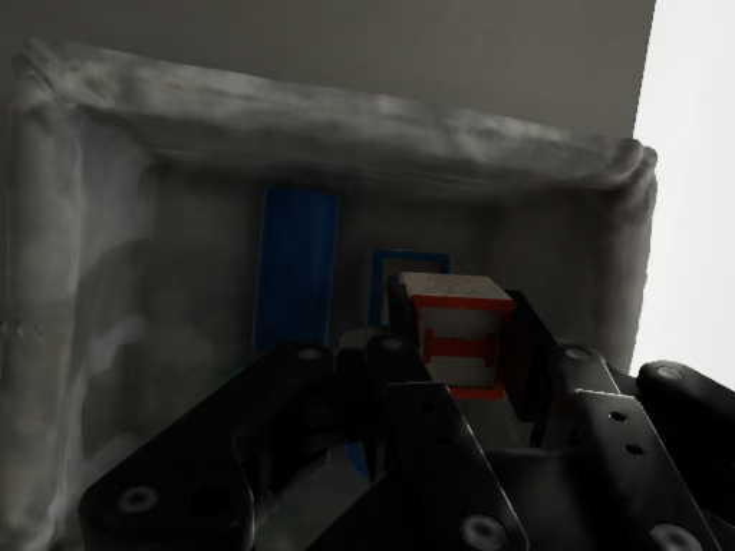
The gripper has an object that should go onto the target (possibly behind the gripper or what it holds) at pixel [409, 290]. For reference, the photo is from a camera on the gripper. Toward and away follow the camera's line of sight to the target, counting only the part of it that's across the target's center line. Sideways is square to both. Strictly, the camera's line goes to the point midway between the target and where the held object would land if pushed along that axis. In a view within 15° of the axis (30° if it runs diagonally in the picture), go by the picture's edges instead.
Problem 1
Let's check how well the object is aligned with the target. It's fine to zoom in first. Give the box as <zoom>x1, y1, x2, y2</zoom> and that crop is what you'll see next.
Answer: <zoom>310, 180, 540, 410</zoom>
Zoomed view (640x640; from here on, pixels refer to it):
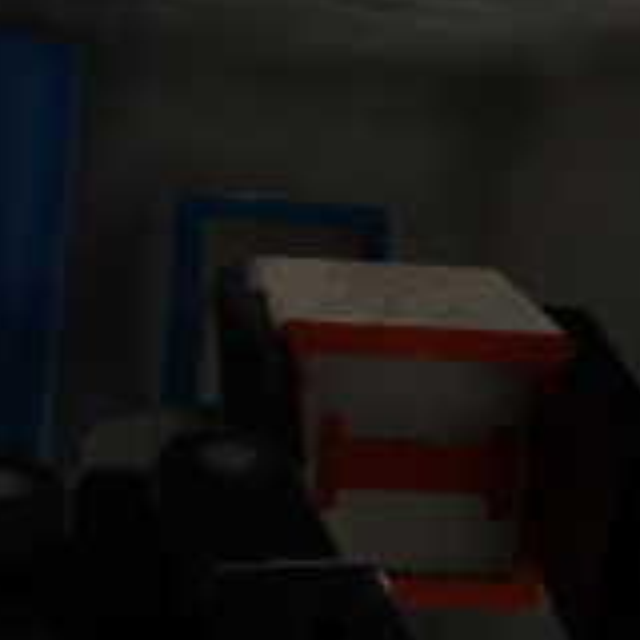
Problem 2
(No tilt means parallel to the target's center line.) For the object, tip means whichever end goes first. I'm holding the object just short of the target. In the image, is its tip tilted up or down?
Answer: Up
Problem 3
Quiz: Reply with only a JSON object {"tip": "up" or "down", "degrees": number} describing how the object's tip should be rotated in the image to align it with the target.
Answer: {"tip": "down", "degrees": 12}
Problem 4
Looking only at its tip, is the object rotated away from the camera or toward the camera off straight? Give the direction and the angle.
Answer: Away from the camera, 4°
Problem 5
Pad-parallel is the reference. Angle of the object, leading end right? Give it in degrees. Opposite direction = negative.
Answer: 0
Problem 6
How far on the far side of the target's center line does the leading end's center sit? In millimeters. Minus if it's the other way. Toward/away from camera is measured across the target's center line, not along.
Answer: 6.3
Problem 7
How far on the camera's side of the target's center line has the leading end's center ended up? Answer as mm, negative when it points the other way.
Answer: -6.3
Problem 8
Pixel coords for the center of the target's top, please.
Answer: (276, 308)
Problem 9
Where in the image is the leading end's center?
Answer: (363, 384)
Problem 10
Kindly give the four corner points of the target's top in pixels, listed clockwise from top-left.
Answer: (175, 190), (392, 206), (374, 422), (159, 411)
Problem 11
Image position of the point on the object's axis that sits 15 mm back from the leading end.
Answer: (384, 425)
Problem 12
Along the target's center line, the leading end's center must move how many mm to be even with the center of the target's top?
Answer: Hard to tell when looking along the axis: roughly 11 to 33 mm. A look from the side would help.
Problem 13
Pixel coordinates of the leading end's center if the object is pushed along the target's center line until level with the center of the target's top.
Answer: (305, 358)
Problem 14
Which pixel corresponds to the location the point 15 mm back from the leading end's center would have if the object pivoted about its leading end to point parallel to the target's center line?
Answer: (404, 402)
